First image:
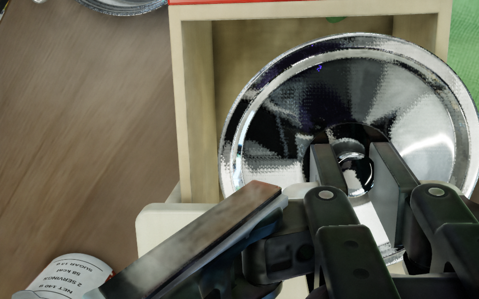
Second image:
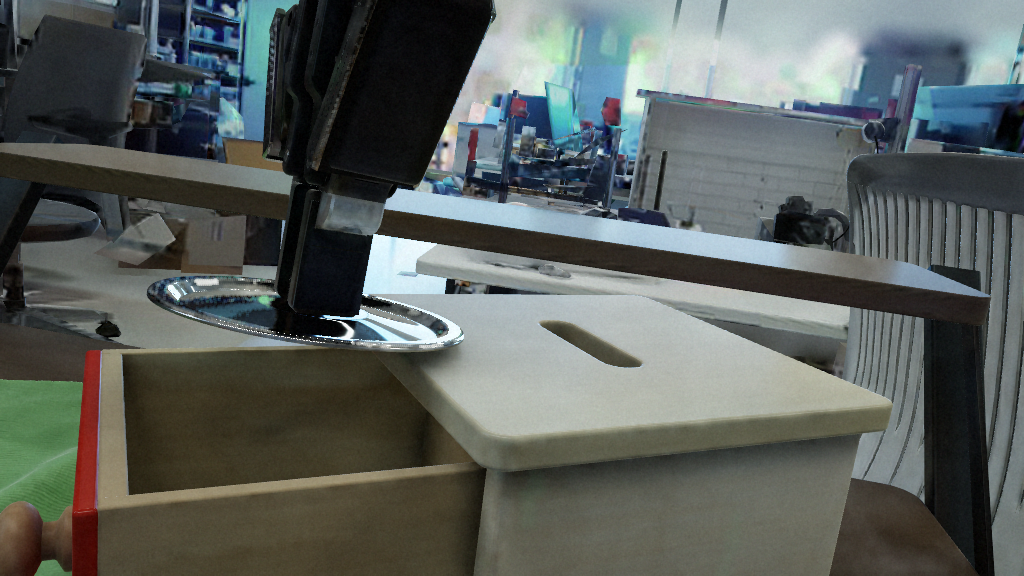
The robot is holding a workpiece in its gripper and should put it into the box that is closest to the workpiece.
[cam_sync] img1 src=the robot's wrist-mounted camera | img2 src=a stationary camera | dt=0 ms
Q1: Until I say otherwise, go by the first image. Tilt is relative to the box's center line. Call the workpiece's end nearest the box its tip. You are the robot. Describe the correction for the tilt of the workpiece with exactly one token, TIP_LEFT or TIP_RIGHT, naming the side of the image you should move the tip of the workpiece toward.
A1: TIP_RIGHT
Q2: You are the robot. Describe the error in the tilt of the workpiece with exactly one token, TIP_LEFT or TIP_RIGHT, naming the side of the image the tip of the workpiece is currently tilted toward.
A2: TIP_LEFT
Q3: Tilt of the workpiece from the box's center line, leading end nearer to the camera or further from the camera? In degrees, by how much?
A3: 6.2° nearer
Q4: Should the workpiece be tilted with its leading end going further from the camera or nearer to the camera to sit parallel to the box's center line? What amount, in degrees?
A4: 6.2° further
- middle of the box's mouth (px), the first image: (304,150)
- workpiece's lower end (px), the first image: (346,162)
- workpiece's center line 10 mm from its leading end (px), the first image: (351,174)
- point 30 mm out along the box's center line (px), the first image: (306,173)
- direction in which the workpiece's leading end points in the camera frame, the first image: [0.04, -0.37, 0.93]
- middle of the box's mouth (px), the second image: (323,401)
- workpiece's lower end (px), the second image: (312,318)
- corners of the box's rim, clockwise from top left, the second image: (121,353), (433,348), (559,456), (127,495)
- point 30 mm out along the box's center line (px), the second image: (331,308)
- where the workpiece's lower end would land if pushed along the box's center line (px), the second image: (307,384)
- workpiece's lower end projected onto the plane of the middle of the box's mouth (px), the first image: (340,146)
